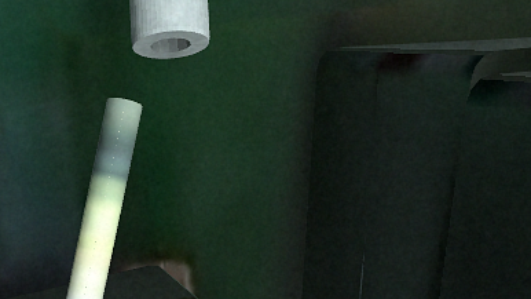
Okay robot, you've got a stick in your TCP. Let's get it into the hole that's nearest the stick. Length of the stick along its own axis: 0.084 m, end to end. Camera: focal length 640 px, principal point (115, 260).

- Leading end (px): (124, 102)
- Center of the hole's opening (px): (170, 45)
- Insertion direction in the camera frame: [-0.05, -1.00, 0.03]

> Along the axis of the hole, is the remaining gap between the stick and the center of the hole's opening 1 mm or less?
No
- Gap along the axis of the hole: 8.8 mm
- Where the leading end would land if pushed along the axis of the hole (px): (121, 37)

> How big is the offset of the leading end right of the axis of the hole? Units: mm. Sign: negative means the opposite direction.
-6.6

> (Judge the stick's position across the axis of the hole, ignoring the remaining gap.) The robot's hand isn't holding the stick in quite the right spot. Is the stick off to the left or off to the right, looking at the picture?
It's off to the left.

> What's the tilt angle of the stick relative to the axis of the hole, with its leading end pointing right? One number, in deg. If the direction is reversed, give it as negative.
14.7

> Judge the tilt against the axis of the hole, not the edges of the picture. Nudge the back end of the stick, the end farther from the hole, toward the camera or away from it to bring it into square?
Toward the camera

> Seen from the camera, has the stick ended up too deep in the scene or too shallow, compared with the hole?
Too shallow

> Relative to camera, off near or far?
Near
